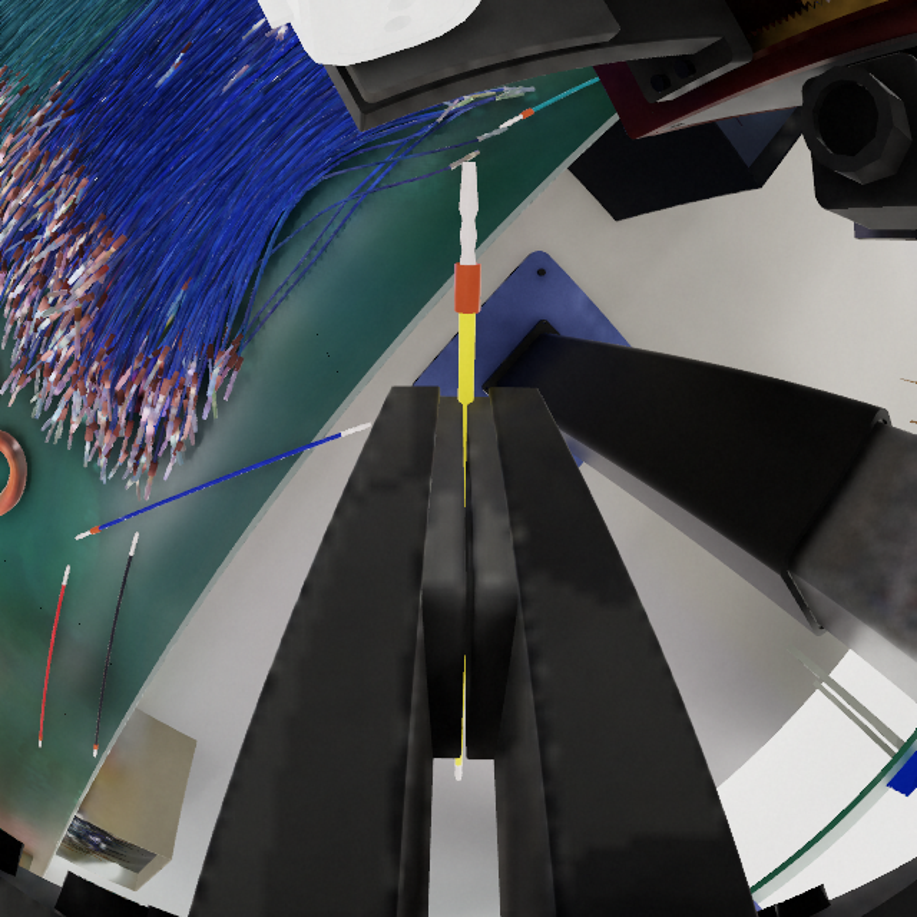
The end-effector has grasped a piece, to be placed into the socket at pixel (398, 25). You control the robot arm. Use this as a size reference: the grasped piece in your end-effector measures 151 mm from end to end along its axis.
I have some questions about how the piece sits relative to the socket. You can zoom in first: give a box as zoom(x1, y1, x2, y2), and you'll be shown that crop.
zoom(200, 0, 670, 470)
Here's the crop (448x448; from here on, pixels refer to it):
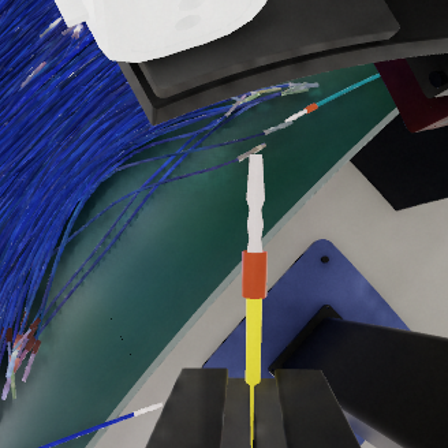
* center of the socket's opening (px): (188, 24)
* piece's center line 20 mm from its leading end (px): (253, 314)
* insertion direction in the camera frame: [-0.42, -0.83, -0.36]
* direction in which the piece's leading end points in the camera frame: [0.01, -0.86, -0.51]
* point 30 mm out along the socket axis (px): (308, 260)
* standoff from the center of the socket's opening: 16.2 mm
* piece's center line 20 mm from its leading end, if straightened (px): (324, 304)
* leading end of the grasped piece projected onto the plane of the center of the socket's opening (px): (198, 47)
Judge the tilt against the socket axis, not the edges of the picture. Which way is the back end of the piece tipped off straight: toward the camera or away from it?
The back end is tipped away from the camera.
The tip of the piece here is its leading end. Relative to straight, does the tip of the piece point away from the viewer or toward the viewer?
toward
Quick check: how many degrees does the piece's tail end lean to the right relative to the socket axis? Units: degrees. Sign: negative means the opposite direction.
-25.5
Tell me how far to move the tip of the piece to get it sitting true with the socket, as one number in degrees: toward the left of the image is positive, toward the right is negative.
25.5°
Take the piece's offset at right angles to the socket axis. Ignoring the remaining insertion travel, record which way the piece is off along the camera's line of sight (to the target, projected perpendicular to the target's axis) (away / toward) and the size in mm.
Away, 6.9 mm
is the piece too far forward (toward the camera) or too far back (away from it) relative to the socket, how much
too far back, 6.9 mm
